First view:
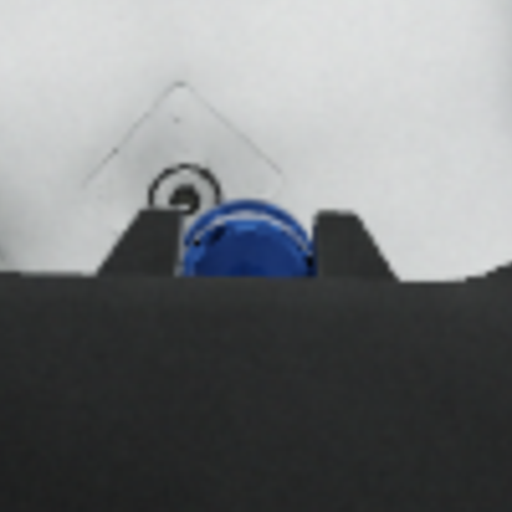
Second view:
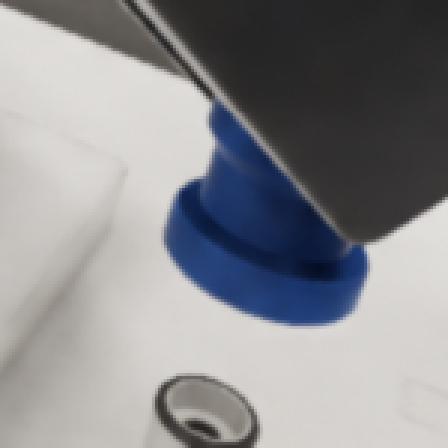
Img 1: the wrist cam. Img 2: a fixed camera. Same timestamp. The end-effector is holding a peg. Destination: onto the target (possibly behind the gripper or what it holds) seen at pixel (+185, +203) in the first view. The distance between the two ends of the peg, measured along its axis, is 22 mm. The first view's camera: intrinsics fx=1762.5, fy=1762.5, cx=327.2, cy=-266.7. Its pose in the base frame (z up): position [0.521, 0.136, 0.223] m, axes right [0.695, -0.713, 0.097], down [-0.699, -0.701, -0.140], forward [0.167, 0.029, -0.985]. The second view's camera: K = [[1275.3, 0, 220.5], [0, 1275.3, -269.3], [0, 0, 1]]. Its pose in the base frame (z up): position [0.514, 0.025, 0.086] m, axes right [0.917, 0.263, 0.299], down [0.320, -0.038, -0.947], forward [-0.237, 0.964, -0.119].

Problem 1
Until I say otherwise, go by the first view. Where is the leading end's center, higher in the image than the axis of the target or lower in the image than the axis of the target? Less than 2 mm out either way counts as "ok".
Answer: lower
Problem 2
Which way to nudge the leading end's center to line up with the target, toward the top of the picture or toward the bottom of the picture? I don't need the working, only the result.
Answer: up
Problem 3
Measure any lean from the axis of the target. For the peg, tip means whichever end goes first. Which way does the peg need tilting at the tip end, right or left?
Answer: Left
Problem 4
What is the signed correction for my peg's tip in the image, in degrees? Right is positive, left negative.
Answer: -3°
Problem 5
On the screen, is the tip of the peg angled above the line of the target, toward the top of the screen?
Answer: No
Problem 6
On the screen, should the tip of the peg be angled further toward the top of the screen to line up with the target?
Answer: Yes
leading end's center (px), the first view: (246, 270)
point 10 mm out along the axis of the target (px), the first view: (187, 215)
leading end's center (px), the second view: (259, 268)
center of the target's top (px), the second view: (209, 409)
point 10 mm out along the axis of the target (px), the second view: (248, 293)
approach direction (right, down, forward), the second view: [-0.30, 0.95, 0.12]
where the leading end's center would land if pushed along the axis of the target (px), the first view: (239, 247)
